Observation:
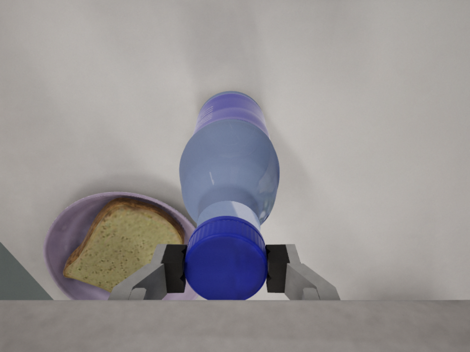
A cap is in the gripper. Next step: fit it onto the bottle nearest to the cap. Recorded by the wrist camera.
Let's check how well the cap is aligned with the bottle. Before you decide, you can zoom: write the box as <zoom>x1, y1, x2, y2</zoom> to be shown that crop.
<zoom>150, 180, 300, 330</zoom>
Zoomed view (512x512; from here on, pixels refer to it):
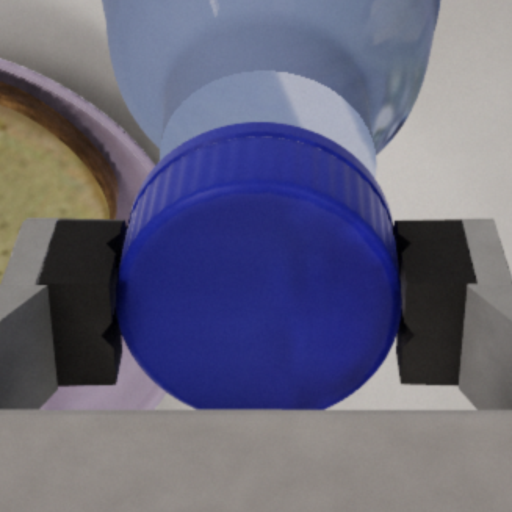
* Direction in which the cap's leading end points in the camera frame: [0.00, -0.32, 0.95]
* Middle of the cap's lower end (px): [261, 240]
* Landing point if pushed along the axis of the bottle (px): [261, 199]
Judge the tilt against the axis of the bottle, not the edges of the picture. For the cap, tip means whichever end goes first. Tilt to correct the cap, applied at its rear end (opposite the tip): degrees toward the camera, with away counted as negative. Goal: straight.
-6°
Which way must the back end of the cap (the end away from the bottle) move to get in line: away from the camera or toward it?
Away from the camera
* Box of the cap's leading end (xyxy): [129, 120, 393, 351]
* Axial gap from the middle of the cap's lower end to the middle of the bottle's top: 10.7 mm
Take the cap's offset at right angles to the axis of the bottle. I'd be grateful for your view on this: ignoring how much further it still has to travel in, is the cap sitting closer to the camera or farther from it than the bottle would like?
farther
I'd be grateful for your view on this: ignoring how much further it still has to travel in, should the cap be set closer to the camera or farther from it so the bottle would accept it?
closer
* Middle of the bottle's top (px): [269, 164]
